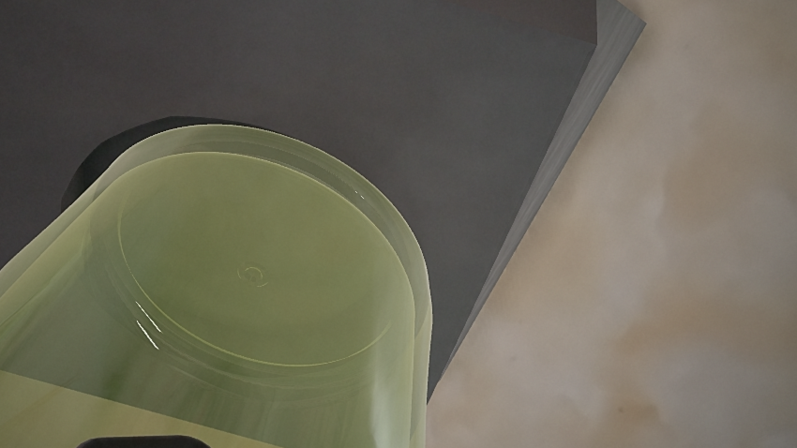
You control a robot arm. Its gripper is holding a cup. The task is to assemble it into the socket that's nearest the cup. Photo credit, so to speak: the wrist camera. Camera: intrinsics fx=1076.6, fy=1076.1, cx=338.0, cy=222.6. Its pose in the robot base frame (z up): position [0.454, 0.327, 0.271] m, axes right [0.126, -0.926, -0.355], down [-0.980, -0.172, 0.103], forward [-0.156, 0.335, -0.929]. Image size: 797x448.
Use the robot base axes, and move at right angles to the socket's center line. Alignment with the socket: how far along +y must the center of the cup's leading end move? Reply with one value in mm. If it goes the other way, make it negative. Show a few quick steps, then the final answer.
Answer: Move right ≈ -4.6 mm, along [-0.20, -0.91, -0.37]
Move to the far side ≈ 9.1 mm, along [-0.81, 0.36, -0.47]
y: -4.6 × -0.91 + 9.1 × 0.36 = 7.5 mm
Answer: 7.5
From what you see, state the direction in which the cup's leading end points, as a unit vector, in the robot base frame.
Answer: [0.55, 0.13, -0.83]
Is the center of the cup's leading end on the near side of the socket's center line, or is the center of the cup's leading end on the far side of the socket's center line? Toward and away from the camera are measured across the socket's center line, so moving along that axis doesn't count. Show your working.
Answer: Leading end at [259, 261], socket at [232, 260]
Gap along the axis ≈ 6.8 mm
Pushed straight in, it lands at [267, 236]
Its miss has a component of 34.0 px to the near side
Scale that way ≈ 3.76 px/mm
Offset = 34.0 / 3.76 = 9.0 mm
Answer: Near side
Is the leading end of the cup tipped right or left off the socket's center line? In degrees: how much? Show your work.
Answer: Leading end at [259, 261]
30 mm back along its center line: [203, 389]
If it were straight, that would be at [217, 393]
The difference has a component of 14.5 px left
At about 6.34 px/mm, that's 14.5 / 6.34 = 2.3 mm
Its tail end leans asin(2.3 / 30) = 4° that way, so its leading end points right
Answer: Right, 4°
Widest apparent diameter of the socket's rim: 360 px
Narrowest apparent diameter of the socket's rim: 244 px
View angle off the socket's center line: 47°
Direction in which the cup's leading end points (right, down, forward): [0.24, -0.64, 0.73]
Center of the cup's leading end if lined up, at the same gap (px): [224, 286]
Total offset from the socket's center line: 10.2 mm
